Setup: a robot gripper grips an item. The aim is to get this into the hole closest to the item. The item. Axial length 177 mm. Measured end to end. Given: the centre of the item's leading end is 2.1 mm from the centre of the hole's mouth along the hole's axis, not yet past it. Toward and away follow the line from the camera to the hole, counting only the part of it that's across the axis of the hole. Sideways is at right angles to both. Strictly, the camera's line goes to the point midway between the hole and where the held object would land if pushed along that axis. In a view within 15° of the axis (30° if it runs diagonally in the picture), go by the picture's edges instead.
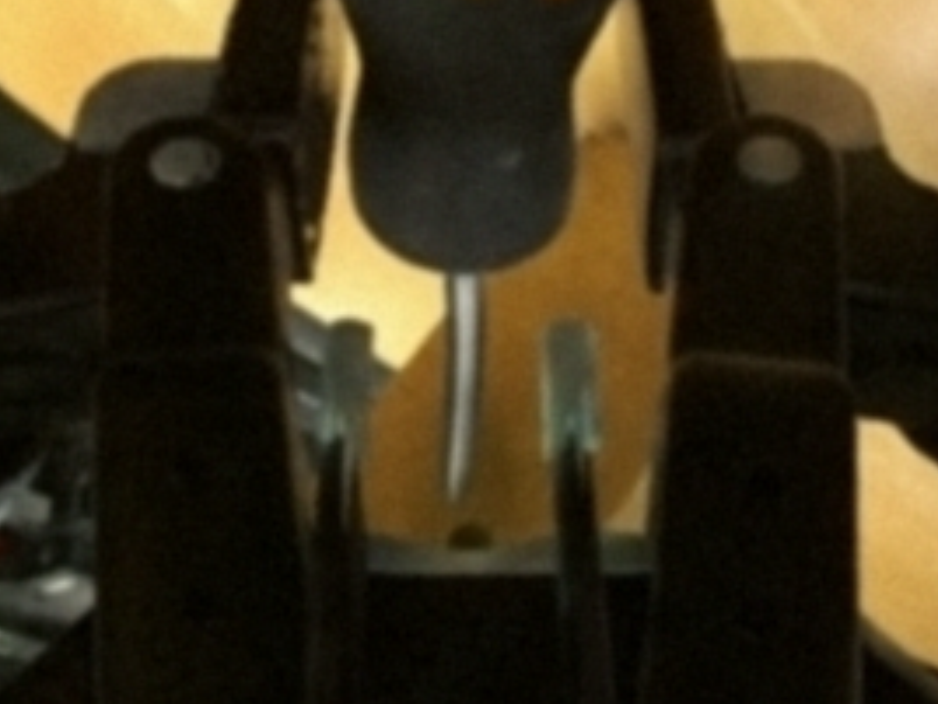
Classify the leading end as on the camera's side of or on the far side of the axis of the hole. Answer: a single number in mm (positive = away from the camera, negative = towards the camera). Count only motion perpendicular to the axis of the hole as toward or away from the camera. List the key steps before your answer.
Leading end at (454, 503), hole at (470, 541)
Gap along the axis ≈ 2.1 mm
Pushed straight in, it lands at (459, 509)
Its miss has a component of 32.8 px away from the camera
Scale that way ≈ 5.81 px/mm
Offset = 32.8 / 5.81 = 5.6 mm
So: 5.6
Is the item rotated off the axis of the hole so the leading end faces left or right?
Left
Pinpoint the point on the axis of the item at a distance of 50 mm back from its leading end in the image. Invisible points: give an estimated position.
(461, 314)
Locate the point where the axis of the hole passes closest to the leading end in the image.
(465, 535)
